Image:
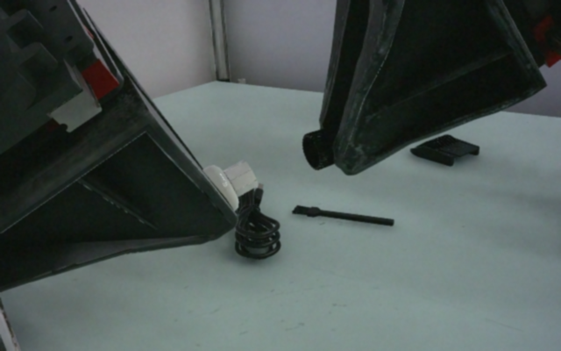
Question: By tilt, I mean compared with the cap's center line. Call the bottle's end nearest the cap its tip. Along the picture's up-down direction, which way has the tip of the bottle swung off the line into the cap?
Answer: Upward
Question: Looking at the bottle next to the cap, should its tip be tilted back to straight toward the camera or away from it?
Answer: Its tip should be tilted back away from the camera.
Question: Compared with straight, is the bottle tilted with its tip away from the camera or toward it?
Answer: It's tilted with its tip toward the camera.
